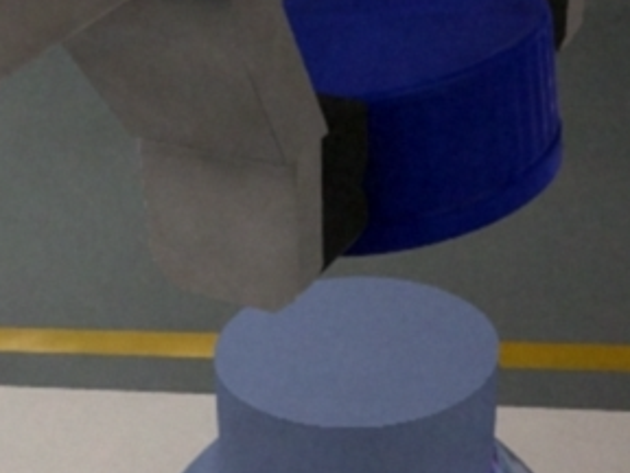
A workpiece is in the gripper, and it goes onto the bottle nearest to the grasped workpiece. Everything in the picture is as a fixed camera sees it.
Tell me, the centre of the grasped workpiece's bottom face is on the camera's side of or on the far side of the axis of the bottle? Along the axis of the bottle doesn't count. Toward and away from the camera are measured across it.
far side
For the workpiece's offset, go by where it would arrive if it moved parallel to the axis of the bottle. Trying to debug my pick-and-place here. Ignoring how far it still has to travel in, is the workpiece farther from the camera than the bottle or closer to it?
Farther
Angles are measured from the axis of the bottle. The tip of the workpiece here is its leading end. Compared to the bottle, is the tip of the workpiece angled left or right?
Right.
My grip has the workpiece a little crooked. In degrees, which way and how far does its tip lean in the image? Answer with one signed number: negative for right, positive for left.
-7°
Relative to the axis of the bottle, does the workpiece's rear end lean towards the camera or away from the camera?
away
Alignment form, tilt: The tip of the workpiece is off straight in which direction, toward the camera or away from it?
The tip is off straight by 3° toward the camera.
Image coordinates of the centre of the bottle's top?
(353, 346)
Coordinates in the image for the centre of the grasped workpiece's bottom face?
(378, 174)
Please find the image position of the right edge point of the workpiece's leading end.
(562, 148)
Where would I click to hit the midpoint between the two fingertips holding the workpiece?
(383, 166)
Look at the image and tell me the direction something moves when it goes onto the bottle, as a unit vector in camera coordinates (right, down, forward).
[0.15, 0.80, 0.58]
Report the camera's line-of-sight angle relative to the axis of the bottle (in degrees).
56
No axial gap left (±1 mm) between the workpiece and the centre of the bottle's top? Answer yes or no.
no
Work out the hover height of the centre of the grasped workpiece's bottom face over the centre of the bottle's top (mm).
23.6
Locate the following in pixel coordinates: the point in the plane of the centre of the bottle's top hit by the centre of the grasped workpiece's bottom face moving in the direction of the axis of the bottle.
(375, 340)
